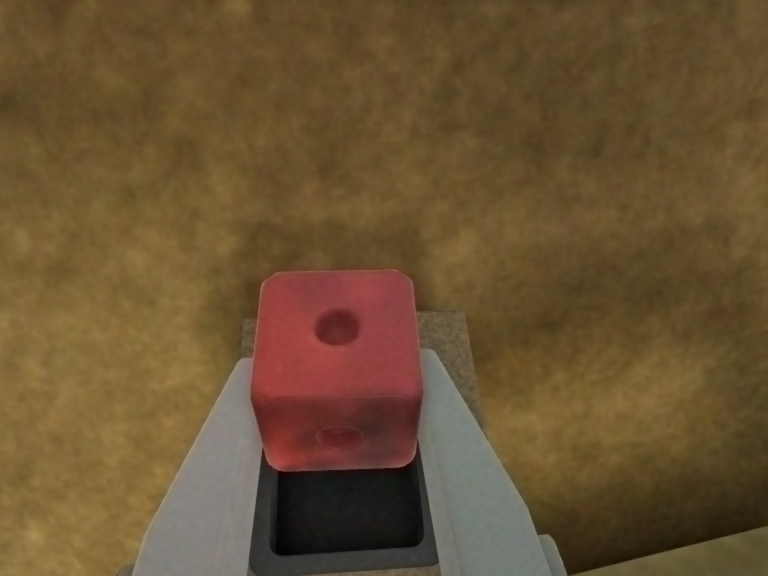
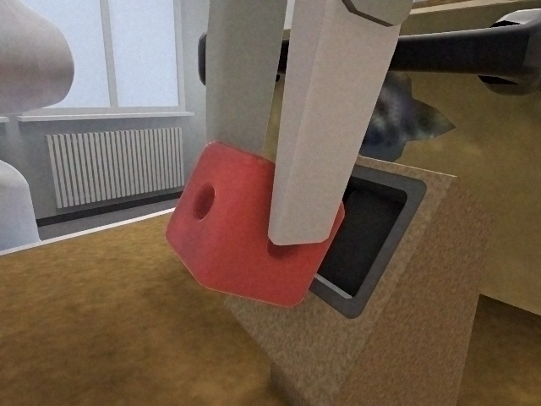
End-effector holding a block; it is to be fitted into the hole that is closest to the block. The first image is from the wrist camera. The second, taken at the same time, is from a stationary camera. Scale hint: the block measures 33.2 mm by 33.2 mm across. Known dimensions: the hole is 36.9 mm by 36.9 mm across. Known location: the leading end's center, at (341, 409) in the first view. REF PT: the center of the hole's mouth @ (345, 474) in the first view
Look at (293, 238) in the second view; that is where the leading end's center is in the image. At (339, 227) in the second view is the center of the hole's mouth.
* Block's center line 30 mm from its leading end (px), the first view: (337, 334)
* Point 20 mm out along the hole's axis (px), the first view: (344, 443)
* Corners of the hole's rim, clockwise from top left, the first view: (273, 411), (410, 404), (425, 546), (268, 556)
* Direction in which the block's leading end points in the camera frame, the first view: [-0.02, 0.66, 0.75]
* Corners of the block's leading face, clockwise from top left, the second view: (287, 178), (353, 206), (300, 312), (246, 263)
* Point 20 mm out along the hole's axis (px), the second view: (300, 203)
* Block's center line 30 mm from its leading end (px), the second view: (213, 206)
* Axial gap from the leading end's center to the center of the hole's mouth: 16.0 mm
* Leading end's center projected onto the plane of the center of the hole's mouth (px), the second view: (325, 255)
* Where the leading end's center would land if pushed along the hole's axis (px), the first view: (342, 435)

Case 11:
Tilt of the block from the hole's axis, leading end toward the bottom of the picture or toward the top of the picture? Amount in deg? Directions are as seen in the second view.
Up, 5°

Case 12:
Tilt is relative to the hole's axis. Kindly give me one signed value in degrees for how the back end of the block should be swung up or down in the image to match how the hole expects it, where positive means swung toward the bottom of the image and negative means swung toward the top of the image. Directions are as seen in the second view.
-5°

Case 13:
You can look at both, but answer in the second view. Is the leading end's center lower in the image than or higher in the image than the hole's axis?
Lower

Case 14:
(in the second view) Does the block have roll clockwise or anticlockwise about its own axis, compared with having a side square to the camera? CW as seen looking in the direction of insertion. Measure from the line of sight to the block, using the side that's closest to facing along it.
Clockwise

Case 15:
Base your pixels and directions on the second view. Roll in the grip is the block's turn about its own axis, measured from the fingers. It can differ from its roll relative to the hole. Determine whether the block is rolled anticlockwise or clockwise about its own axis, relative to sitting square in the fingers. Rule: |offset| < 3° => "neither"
neither

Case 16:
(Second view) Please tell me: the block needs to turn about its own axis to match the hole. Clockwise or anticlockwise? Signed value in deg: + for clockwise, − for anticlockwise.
-2

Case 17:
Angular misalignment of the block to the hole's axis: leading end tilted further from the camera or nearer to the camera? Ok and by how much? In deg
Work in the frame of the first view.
Nearer, 5°

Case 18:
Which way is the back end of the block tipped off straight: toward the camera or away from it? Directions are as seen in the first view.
The back end is tipped away from the camera.

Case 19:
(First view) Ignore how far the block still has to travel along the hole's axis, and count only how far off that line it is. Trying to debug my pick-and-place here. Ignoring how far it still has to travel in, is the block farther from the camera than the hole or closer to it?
Farther
